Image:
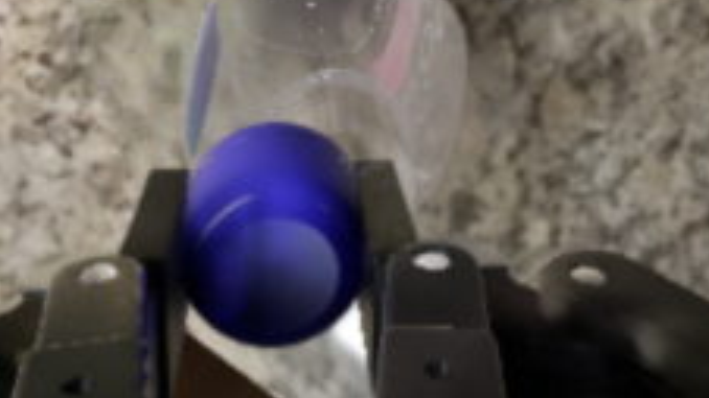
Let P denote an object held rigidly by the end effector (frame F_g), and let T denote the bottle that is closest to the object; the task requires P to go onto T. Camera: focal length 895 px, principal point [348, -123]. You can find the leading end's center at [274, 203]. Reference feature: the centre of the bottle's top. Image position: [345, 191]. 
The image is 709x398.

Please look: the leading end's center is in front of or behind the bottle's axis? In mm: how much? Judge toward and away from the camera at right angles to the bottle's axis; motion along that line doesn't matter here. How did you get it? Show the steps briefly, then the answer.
Leading end at [274, 203], bottle at [345, 191]
Gap along the axis ≈ 4.9 mm
Pushed straight on, it lands at [275, 191]
Its miss has a component of 6.6 px toward the viewer
Scale that way ≈ 5.36 px/mm
Offset = 6.6 / 5.36 = 1.2 mm
Final answer: 1.2 mm in front
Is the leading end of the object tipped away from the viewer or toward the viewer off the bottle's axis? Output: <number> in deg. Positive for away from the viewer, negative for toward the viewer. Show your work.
If it were straight, the object would be seen about 25° from end-on
It's seen about 30° from end-on
Its back end leans 30 - 25 = 5° away from the viewer, so its leading end points toward the viewer
Final answer: -5
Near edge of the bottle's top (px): [341, 122]
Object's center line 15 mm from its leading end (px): [274, 254]
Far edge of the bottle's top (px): [350, 258]
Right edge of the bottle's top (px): [415, 184]
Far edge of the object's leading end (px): [281, 282]
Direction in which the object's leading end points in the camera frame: [-0.08, -0.18, 0.98]
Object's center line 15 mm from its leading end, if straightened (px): [274, 246]
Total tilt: 5°
